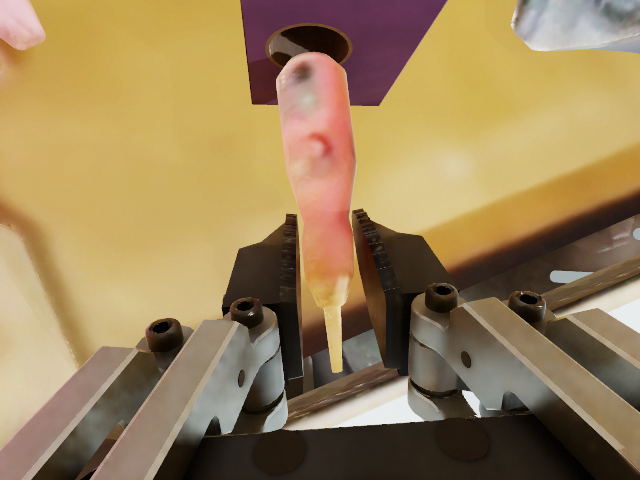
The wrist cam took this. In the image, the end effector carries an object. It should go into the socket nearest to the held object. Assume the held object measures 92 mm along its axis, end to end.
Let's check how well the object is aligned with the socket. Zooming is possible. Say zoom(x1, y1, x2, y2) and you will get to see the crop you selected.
zoom(130, 20, 500, 390)
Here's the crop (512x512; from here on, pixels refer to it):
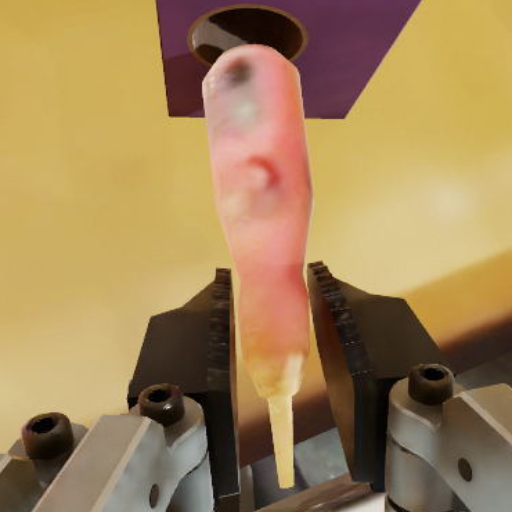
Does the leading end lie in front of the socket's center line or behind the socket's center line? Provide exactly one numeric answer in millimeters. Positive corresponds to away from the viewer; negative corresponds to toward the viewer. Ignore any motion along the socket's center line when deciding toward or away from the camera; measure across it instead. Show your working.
Leading end at (248, 62), socket at (248, 42)
Gap along the axis ≈ 2.9 mm
Pushed straight in, it lands at (248, 50)
Its miss has a component of 7.9 px away from the viewer
Scale that way ≈ 2.37 px/mm
Offset = 7.9 / 2.37 = 3.3 mm
=> 3.3
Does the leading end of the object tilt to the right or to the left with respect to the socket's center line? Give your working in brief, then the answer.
Leading end at (248, 62)
50 mm back along its center line: (271, 285)
If it were straight, that would be at (257, 287)
The difference has a component of 14.4 px to the right
At about 4.66 px/mm, that's 14.4 / 4.66 = 3.1 mm
Its rear end leans asin(3.1 / 50) = 4° that way, so its leading end points to the left
=> left
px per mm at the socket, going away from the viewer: 2.4
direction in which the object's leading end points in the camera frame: [-0.10, -0.99, 0.09]
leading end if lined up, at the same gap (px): (248, 55)
